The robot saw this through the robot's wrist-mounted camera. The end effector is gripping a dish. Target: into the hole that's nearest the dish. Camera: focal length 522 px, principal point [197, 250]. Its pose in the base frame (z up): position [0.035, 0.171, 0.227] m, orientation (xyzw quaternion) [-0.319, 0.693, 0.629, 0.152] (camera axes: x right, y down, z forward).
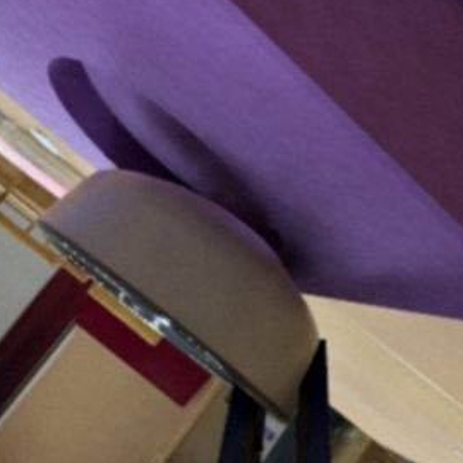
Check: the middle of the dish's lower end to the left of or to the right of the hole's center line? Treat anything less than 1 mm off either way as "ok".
right
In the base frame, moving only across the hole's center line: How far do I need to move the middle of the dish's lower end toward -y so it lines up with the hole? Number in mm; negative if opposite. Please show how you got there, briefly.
Move to the right ≈ -25.7 mm, along [-0.99, -0.13, 0.00]
Move away from the viewer ≈ -5.6 mm, along [-0.13, 0.99, 0.00]
y: -25.7 × -0.13 + -5.6 × 0.99 = -2.2 mm
Final answer: +2.2
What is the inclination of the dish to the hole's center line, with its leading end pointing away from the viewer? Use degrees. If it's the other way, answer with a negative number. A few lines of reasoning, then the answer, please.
If it were straight, the dish would be seen about 77° from end-on
It's seen about 76° from end-on
Its tail end leans 77 - 76 = 1° toward the viewer, so its leading end points away from the viewer
Final answer: +1
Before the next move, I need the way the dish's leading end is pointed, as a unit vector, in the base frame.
[-0.01, 0.02, -1.00]
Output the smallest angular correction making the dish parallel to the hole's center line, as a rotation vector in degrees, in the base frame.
[-1, 0, 0]
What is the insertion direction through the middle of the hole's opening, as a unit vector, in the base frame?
[0.00, 0.00, -1.00]
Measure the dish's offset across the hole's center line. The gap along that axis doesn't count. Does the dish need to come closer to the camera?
Yes.
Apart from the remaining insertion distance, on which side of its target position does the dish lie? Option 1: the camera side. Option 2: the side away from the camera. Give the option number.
2
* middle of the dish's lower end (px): [225, 234]
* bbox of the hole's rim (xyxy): [47, 57, 283, 262]
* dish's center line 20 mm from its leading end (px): [184, 285]
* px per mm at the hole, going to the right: 3.5
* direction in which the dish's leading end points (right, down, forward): [0.61, -0.77, 0.19]
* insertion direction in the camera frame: [0.61, -0.77, 0.16]
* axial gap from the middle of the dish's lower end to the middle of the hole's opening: 1.6 mm
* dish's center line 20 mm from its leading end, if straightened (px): [184, 286]
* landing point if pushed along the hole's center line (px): [228, 230]
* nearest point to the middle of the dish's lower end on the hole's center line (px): [160, 176]
